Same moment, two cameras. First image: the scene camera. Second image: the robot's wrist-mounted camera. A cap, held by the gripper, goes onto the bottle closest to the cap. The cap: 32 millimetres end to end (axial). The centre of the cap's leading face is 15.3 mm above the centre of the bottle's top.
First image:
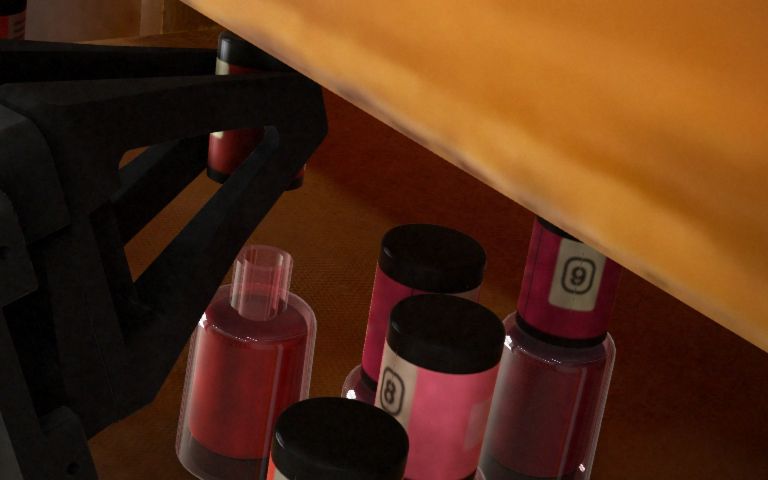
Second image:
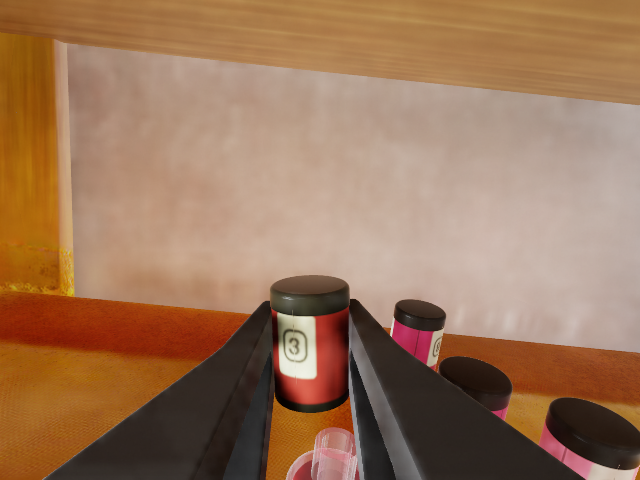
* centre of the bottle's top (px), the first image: (264, 257)
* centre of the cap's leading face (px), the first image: (254, 178)
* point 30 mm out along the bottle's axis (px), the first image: (280, 133)
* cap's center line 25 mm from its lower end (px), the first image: (266, 67)
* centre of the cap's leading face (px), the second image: (312, 390)
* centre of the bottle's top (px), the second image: (337, 442)
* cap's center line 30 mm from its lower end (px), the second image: (309, 290)
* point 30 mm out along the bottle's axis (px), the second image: (350, 350)
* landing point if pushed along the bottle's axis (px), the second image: (306, 436)
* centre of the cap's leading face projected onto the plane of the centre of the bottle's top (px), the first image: (247, 239)

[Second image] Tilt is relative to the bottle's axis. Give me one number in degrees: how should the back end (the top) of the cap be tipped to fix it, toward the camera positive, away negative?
+4°

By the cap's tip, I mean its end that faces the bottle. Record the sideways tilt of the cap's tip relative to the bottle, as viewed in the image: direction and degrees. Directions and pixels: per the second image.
Right, 8°

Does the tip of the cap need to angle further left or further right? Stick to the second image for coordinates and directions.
Further left

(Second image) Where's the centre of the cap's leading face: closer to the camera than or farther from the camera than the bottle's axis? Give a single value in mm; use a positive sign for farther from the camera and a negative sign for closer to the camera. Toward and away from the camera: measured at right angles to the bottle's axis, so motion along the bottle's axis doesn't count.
0

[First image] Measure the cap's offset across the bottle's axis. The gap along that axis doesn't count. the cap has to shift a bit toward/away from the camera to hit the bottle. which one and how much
toward, 8 mm
